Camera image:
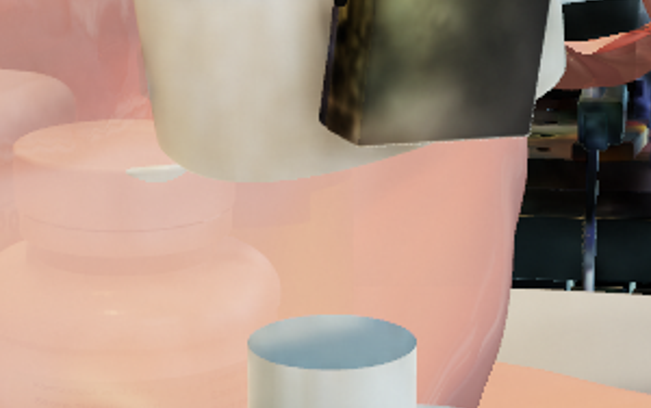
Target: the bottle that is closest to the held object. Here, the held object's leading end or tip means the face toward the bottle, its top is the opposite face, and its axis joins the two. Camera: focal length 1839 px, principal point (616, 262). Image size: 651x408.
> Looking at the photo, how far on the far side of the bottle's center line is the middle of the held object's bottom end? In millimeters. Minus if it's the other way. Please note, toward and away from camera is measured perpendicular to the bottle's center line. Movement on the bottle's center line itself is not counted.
6

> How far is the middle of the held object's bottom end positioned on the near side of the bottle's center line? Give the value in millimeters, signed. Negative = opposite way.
-6

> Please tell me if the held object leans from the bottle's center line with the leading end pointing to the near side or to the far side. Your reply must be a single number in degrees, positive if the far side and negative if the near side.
12

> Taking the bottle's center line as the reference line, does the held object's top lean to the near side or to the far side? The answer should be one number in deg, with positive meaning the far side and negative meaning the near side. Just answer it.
-12

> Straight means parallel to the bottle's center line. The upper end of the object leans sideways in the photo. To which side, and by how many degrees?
Left, 7°

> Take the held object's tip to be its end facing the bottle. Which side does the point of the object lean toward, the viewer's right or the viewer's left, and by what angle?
The viewer's right, 7°

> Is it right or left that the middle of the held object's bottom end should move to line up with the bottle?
left

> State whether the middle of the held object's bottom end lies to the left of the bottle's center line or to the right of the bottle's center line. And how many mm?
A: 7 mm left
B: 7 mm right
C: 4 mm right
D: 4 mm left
C

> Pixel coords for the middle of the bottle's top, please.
(332, 340)

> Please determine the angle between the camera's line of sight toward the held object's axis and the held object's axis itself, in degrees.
66°

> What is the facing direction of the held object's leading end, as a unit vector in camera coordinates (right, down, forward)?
[0.04, 0.87, 0.49]

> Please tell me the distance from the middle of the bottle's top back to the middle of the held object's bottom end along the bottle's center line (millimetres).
25 mm

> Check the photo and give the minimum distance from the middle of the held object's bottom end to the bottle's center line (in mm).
7 mm
